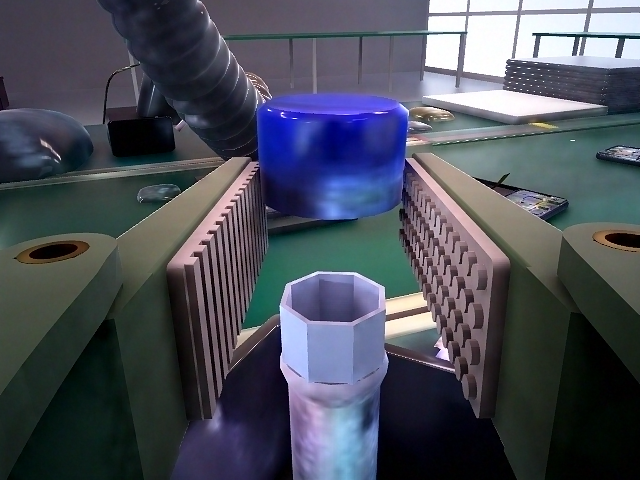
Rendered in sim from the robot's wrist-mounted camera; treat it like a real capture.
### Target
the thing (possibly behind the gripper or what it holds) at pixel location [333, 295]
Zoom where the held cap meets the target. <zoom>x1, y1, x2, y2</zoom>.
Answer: <zoom>120, 60, 450, 390</zoom>
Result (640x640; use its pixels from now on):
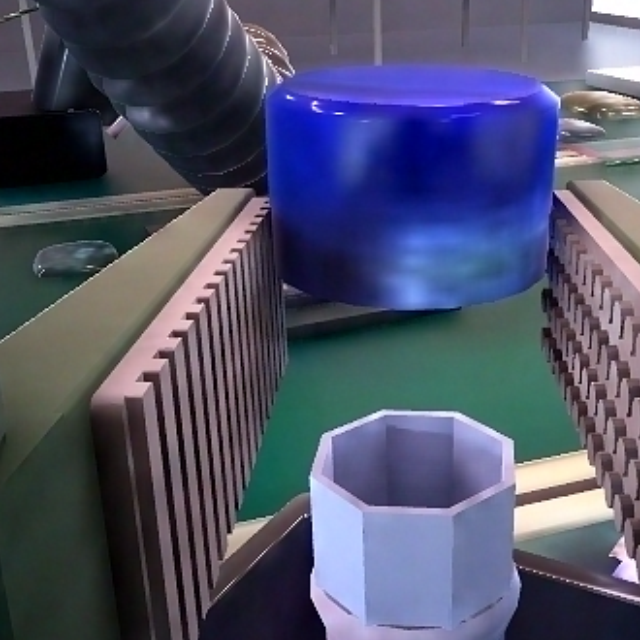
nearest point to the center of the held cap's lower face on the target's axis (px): (414, 264)
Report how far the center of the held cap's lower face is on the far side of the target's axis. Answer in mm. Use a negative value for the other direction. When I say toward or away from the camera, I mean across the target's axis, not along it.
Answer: 1.8
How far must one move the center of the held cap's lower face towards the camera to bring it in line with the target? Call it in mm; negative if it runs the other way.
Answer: 1.8
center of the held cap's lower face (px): (409, 259)
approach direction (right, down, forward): [0.01, 0.91, 0.41]
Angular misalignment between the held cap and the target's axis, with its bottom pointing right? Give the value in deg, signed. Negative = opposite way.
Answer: -1
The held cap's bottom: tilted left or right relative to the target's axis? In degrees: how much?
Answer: left, 1 degree
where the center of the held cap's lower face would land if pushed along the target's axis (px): (410, 450)
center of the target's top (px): (414, 457)
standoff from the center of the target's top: 27.6 mm
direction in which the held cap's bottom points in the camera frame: [0.00, 0.91, 0.41]
